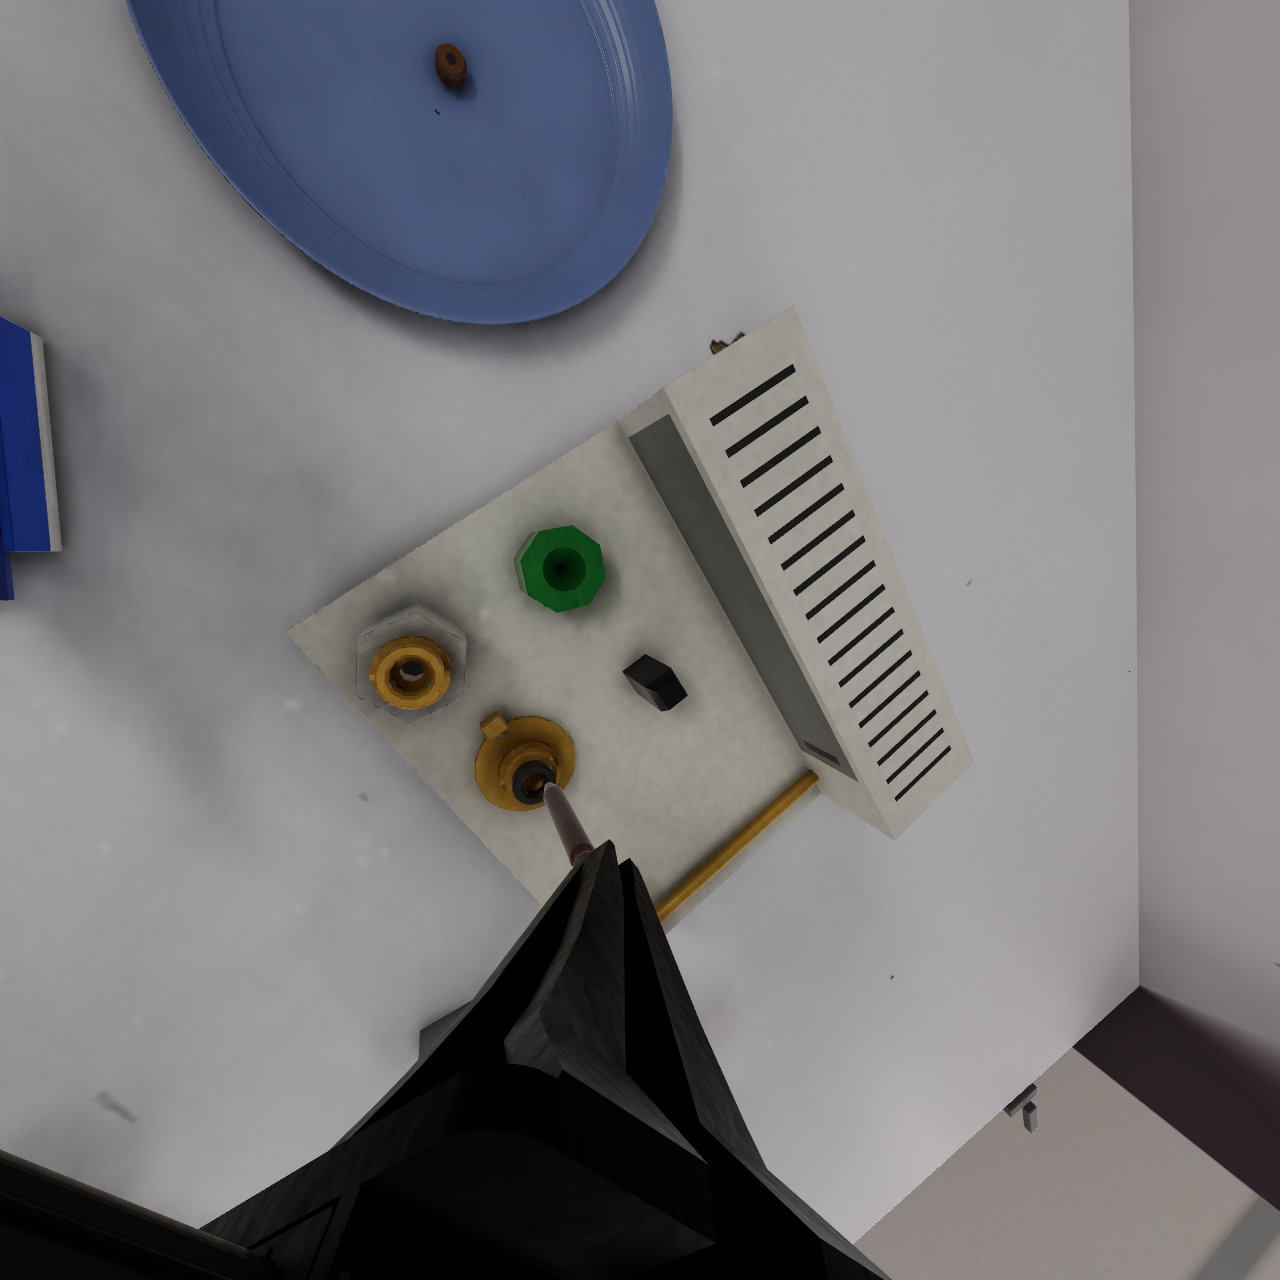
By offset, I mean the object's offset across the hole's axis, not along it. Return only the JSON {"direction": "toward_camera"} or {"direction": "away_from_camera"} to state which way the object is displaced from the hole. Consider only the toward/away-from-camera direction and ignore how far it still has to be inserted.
{"direction": "toward_camera"}
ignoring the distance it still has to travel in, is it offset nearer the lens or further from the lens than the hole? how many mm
nearer the lens, 1.9 mm
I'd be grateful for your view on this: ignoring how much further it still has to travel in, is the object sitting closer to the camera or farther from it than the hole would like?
closer
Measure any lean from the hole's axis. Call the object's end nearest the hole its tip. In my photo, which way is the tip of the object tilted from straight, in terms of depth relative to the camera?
Away from the camera
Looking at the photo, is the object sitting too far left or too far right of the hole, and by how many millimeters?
Too far right, 4.9 mm
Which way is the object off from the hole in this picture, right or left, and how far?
Right, 4.9 mm
